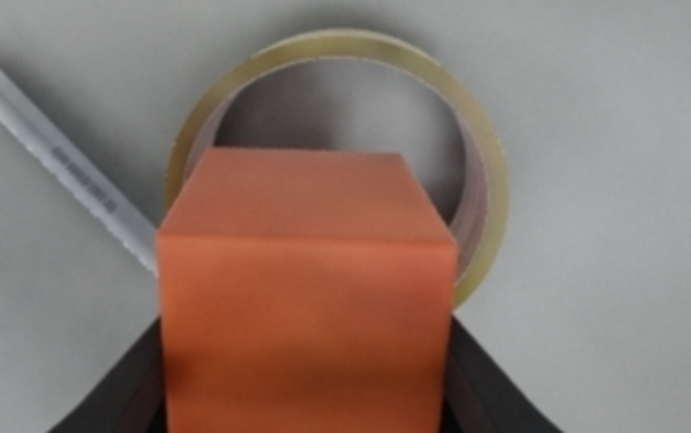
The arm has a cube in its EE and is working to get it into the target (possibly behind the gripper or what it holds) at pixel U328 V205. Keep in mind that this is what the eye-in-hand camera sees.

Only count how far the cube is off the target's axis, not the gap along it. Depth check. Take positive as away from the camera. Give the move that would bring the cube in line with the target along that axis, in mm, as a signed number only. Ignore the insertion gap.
-10.2
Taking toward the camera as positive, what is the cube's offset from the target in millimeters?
-10.2 mm
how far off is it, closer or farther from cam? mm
farther, 10.2 mm
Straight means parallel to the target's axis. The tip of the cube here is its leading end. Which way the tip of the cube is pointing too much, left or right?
It points too much to the left.
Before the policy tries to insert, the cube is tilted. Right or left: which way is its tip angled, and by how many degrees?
Left, 6 degrees
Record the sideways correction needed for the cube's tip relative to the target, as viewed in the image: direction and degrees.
Right, 6°
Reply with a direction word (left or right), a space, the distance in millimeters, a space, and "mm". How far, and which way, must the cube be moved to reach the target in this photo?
right 4.7 mm
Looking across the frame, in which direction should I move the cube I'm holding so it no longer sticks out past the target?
To the right.
